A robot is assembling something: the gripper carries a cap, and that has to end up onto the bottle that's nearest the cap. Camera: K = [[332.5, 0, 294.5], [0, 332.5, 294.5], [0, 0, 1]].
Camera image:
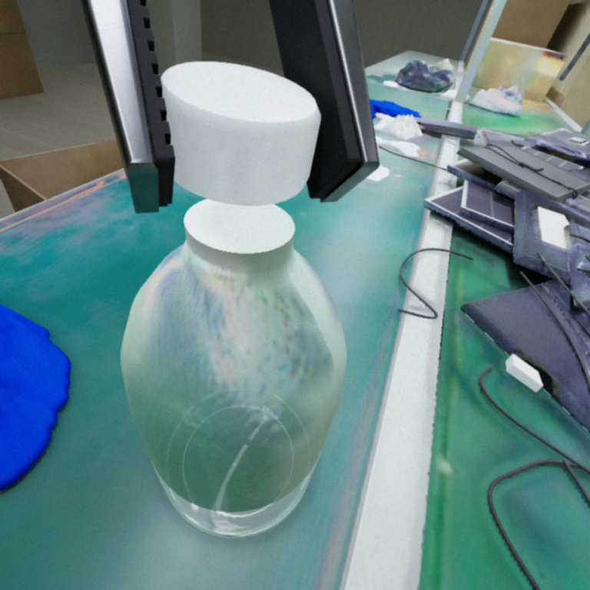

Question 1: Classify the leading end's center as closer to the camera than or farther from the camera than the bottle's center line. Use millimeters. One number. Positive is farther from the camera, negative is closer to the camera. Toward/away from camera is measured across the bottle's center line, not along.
2
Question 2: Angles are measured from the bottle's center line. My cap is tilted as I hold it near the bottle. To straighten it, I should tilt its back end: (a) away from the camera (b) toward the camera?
a
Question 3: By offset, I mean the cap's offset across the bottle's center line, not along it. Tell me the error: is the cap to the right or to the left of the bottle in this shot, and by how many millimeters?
To the left, 1 millimeter
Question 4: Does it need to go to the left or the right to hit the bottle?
right
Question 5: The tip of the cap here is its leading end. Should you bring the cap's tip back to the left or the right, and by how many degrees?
The right, 2°
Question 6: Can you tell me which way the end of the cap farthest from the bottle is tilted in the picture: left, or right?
Right
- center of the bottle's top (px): x=241, y=221
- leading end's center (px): x=237, y=164
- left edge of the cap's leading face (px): x=161, y=153
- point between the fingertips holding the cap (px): x=257, y=183
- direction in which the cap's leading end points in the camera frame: [-0.19, 0.65, 0.73]
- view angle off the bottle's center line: 59°
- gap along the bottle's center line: 15 mm
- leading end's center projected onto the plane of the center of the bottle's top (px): x=235, y=217
